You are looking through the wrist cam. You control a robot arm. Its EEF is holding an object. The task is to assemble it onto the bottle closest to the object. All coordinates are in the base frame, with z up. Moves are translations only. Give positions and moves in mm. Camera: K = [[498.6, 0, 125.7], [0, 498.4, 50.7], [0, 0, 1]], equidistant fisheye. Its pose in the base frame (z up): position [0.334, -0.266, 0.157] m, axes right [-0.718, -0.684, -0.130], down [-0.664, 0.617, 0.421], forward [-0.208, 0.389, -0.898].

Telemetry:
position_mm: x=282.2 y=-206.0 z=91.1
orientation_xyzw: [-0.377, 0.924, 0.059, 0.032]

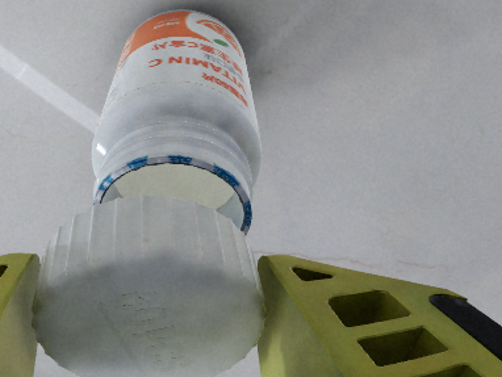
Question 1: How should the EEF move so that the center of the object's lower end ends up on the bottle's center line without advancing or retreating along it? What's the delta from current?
x=-2.2 y=-3.0 z=0.0
